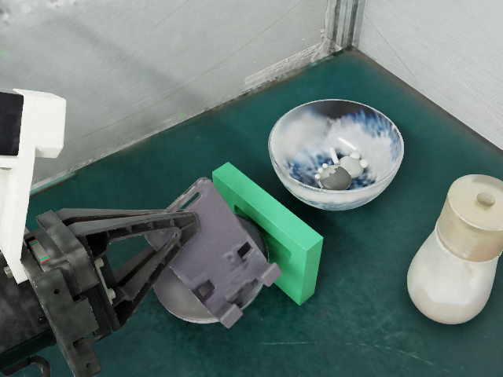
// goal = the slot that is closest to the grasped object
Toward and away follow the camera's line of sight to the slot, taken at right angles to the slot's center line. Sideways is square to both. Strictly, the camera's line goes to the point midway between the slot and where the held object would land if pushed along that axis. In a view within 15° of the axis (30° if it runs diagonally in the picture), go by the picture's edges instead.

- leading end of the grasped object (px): (251, 223)
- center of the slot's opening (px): (261, 231)
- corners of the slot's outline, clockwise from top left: (234, 203), (291, 252), (290, 259), (234, 211)
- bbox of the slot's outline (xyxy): [234, 203, 291, 259]
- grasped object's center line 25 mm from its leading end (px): (228, 246)
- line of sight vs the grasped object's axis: 77°
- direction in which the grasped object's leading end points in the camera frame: [0.69, -0.67, 0.27]
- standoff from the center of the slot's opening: 3.3 mm
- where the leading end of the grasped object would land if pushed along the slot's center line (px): (255, 221)
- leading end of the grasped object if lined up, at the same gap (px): (258, 233)
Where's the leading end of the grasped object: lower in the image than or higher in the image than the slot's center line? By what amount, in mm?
8.9 mm higher
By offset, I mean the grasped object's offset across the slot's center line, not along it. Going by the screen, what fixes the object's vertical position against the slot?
Bring it lower
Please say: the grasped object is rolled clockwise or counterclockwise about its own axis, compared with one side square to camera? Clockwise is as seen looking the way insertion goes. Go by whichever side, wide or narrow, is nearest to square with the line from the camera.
counterclockwise
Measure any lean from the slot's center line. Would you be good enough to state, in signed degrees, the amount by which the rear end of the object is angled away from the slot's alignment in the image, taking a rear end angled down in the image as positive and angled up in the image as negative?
+8°
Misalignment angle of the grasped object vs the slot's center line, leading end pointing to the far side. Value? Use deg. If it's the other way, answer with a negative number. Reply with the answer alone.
-12
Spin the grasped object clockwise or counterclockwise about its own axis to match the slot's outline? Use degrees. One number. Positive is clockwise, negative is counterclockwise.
-1
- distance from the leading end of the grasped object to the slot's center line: 9.0 mm
